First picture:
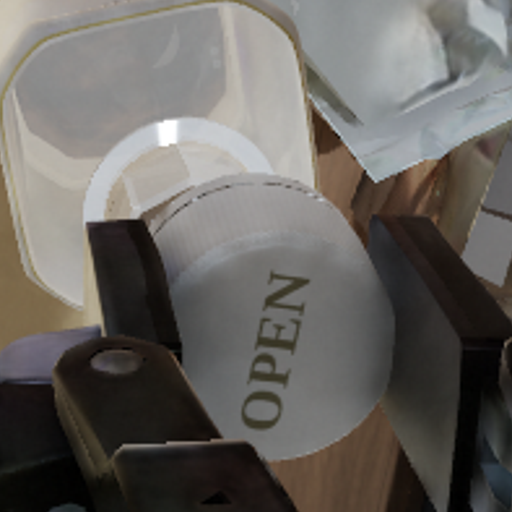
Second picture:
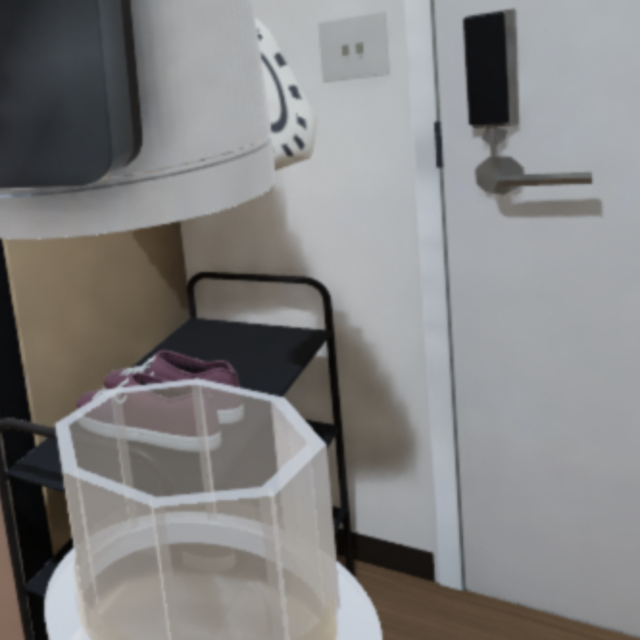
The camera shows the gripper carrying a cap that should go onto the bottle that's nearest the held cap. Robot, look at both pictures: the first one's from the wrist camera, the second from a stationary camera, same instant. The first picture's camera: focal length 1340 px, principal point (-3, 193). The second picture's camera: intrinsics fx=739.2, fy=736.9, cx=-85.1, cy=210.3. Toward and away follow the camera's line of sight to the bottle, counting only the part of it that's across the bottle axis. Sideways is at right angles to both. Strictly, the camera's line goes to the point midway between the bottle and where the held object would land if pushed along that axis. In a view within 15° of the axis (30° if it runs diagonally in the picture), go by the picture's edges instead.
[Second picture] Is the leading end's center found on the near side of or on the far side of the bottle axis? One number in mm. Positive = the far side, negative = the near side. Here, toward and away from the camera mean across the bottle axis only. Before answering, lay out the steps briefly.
The second picture: leading end at (108, 199), bottle at (178, 432)
The first picture: leading end at (245, 285), bottle at (199, 257)
Let g be the gap along the axis, d the offset away from the second picture's camera, and s the offset to the right in the second picture
s ≈ -3.8 mm
In the second picture it looks 23.0 mm out along the axis: 0.88 g + 0.47 d + 0.01 s = 23.0
In the first picture it looks 4.2 mm across the axis (right is positive): 1.0 d - 0.03 s = 4.2
Solving: g = 24.0 mm, d = 4.1 mm
So: 4.1

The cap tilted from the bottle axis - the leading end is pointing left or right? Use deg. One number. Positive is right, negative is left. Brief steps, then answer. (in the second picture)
Leading end at (108, 199)
10 mm back along its center line: (94, 102)
If it were straight, that would be at (95, 102)
The difference has a component of 1.0 px left
At about 10.35 px/mm, that's 1.0 / 10.35 = 0.1 mm
Its rear end leans asin(0.1 / 10) = 1° that way, so its leading end points right
So: 1
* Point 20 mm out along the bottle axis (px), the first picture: (220, 309)
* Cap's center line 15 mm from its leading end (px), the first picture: (265, 330)
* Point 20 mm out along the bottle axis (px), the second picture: (154, 242)
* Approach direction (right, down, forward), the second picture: [0.17, 0.97, 0.17]
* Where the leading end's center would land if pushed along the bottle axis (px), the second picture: (137, 415)
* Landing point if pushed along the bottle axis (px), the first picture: (216, 225)

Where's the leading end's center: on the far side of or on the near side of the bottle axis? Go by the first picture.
Near side

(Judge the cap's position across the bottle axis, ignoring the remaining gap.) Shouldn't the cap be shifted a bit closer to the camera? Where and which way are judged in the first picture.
No
